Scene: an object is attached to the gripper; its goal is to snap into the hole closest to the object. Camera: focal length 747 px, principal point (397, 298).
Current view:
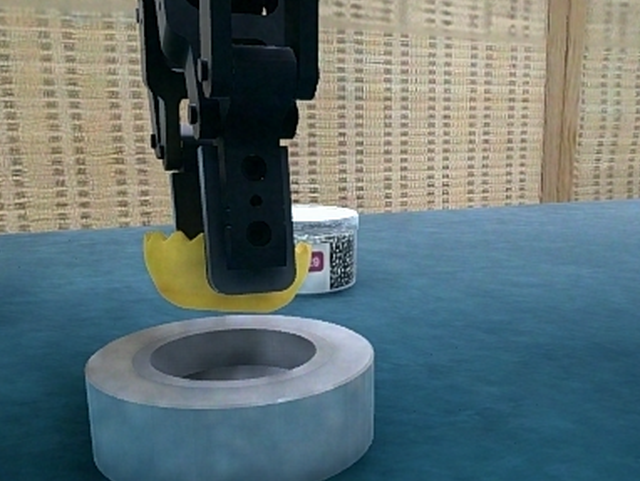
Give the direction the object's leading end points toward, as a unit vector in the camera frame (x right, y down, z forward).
[-0.06, 1.00, 0.00]
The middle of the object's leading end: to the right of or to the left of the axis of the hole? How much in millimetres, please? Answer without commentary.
1.9 mm left
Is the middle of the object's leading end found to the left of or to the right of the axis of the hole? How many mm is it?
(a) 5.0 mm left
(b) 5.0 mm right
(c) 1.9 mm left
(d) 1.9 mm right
c
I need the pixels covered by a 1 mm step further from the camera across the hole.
1.1
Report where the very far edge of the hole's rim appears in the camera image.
(233, 328)
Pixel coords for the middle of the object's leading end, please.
(225, 309)
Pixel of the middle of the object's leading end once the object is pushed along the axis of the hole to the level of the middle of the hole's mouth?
(227, 345)
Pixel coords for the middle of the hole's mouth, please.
(234, 352)
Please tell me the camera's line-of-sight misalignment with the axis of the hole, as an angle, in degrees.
72
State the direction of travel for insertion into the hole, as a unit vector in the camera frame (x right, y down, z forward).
[-0.01, 0.97, 0.25]
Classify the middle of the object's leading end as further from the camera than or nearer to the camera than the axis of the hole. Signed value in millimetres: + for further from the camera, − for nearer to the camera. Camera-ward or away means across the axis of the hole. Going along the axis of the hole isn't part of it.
6.5
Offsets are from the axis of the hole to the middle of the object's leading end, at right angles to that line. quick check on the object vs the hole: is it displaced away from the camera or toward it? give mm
away from the camera, 6.5 mm
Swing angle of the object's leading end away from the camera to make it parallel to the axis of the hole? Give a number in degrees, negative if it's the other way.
13
